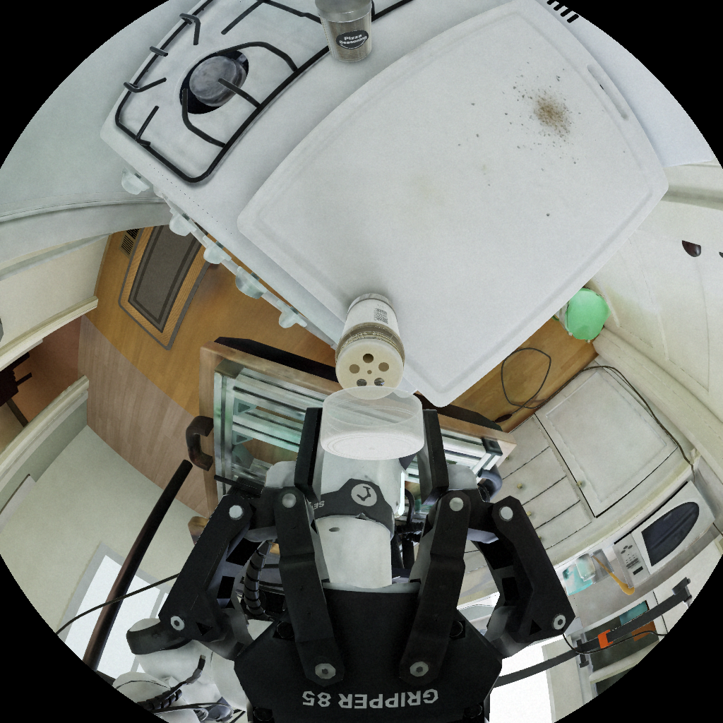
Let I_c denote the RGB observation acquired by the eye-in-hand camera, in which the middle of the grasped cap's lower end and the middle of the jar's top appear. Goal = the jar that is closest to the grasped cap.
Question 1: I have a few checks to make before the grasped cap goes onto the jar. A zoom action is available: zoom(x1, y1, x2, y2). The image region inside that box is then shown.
zoom(250, 280, 470, 500)
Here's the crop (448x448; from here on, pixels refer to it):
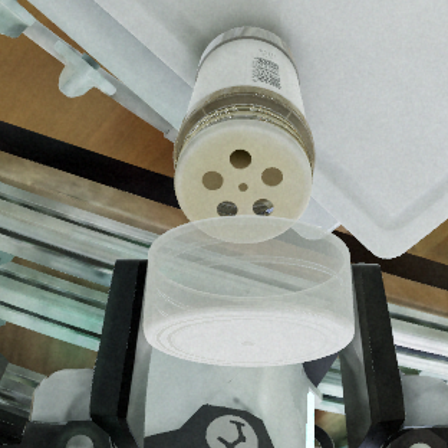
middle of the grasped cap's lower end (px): (248, 262)
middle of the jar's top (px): (243, 187)
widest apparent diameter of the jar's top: 139 px
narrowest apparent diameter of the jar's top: 120 px
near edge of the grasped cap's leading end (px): (251, 214)
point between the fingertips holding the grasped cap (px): (247, 277)
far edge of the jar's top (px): (242, 245)
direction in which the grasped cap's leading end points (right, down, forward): [0.03, -0.84, 0.55]
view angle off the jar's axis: 29.5°
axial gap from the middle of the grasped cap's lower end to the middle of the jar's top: 41 mm
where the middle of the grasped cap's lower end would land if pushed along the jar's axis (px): (249, 173)
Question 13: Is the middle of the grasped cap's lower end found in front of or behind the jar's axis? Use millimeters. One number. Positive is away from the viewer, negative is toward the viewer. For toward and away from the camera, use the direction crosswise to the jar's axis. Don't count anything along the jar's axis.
-5
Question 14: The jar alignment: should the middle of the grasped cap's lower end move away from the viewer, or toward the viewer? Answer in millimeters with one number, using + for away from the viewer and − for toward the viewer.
5
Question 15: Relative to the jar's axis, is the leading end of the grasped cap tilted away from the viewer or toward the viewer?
toward
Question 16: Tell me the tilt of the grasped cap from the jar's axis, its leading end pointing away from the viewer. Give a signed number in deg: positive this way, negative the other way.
-29.4
